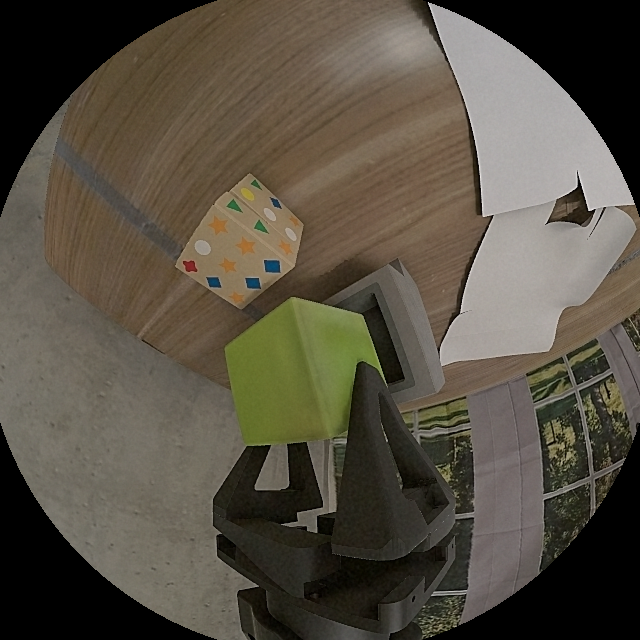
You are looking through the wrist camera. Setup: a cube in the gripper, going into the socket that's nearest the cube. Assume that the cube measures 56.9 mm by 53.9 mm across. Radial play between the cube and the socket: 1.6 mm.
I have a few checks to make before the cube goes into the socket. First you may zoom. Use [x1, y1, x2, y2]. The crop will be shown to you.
[220, 190, 490, 460]
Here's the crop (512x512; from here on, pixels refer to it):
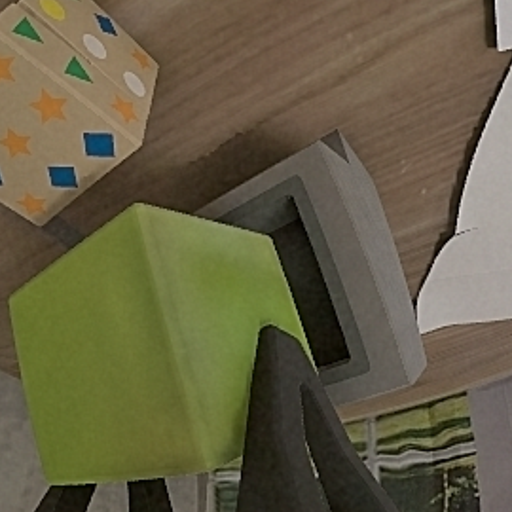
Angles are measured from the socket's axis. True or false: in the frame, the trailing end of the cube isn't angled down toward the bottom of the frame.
True
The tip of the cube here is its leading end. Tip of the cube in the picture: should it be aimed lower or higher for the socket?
higher
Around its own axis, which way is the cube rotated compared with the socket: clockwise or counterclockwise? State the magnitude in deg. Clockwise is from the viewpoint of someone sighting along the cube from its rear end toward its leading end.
1° counterclockwise
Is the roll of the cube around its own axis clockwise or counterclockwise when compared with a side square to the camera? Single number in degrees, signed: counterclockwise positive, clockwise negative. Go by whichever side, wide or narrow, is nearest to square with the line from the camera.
+10
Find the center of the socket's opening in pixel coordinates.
(244, 306)
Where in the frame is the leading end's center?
(224, 348)
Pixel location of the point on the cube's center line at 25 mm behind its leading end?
(173, 355)
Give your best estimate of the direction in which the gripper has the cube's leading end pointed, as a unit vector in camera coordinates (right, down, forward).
[0.62, 0.10, 0.78]
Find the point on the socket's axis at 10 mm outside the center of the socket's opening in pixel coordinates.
(228, 307)
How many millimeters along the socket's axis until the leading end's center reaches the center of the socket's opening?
11.6 mm
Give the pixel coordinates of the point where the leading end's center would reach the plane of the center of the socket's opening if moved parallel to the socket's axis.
(243, 344)
